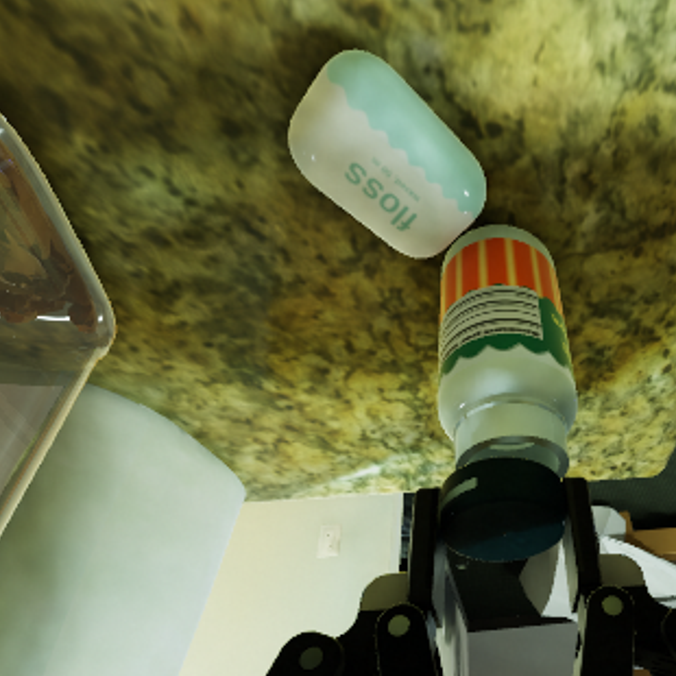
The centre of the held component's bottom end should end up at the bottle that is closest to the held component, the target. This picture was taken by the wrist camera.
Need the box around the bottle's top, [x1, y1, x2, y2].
[455, 435, 569, 496]
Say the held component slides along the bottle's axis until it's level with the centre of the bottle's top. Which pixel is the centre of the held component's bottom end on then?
(501, 473)
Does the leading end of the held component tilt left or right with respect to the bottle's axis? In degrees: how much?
right, 1°
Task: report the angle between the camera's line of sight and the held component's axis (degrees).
55°
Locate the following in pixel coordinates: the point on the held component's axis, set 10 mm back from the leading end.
(503, 521)
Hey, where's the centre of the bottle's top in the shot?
(513, 469)
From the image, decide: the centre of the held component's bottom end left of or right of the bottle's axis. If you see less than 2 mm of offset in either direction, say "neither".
left
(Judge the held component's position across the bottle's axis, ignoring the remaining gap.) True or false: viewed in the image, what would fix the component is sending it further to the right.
True
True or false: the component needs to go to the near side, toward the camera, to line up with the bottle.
True
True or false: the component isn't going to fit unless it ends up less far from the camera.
True
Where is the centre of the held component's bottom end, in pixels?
(502, 495)
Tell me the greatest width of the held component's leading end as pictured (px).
124 px
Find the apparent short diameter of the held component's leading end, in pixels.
71 px
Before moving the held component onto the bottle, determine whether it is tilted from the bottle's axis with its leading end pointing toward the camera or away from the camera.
away
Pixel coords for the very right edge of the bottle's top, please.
(570, 464)
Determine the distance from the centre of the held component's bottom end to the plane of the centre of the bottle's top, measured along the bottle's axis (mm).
8.4 mm
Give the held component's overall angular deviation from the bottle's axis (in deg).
6°
